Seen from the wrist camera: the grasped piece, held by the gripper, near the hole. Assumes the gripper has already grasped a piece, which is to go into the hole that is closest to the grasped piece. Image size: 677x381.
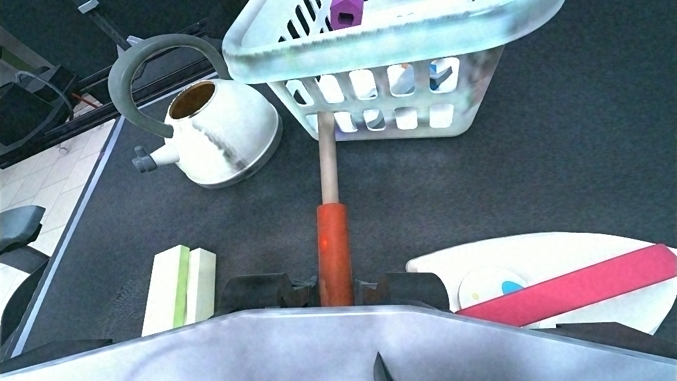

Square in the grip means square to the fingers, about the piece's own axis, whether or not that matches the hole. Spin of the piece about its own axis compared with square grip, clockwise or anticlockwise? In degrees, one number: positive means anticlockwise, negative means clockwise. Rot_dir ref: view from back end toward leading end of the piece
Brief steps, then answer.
Across its leading end, its midline runs from (317, 111) to (333, 113)
Square in the fingers, that would run from (317, 113) to (334, 112)
So it's rolled about 12° clockwise
So: -12

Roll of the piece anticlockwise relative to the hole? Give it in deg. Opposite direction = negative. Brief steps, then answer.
Across its leading end, its midline runs from (317, 111) to (333, 113)
Matched to the hole, that would run from (317, 113) to (334, 112)
So it's rolled about 12° clockwise
So: -12

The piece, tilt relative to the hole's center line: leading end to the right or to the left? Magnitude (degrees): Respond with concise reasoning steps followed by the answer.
Leading end at (325, 112)
50 mm back along its center line: (328, 170)
If it were straight, that would be at (314, 165)
The difference has a component of 15.7 px to the right
At about 1.43 px/mm, that's 15.7 / 1.43 = 11.0 mm
Its back end leans asin(11.0 / 50) = 13° that way, so its leading end points to the left
So: left, 13°

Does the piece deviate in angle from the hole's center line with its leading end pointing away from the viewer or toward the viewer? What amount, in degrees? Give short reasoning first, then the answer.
If it were straight, the piece would be seen about 45° from end-on
It's seen about 51° from end-on
Its back end leans 51 - 45 = 6° away from the viewer, so its leading end points toward the viewer
So: toward, 6°

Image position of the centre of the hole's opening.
(345, 19)

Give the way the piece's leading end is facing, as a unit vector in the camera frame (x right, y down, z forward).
[-0.07, -0.93, 0.36]

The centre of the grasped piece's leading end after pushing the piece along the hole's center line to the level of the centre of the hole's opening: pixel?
(346, 19)
